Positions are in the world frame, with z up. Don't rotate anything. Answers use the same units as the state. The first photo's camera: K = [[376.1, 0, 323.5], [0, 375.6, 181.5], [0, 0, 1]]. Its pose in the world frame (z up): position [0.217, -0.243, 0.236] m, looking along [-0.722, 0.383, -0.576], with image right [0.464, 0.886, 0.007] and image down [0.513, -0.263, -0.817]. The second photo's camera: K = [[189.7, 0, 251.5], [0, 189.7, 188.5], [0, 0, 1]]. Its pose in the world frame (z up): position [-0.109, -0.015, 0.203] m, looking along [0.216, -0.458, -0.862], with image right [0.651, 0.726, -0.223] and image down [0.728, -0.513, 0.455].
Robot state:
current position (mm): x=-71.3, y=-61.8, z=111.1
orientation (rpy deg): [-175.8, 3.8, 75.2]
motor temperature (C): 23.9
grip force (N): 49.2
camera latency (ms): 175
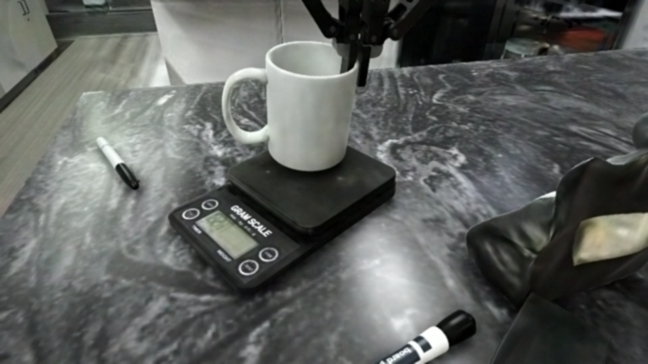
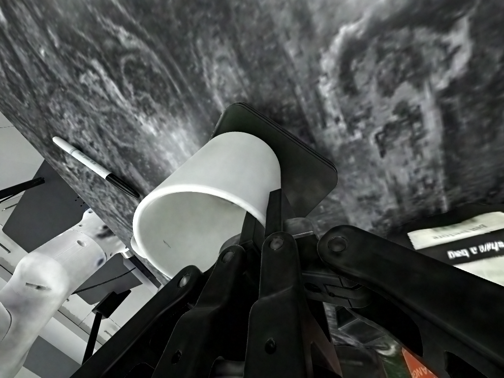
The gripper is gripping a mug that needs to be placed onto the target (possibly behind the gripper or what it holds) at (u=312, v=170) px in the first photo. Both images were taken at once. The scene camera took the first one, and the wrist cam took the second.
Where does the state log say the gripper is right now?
x=-71.3, y=-61.8, z=111.1
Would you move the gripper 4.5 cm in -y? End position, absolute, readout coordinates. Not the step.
x=-71.3, y=-106.8, z=111.1
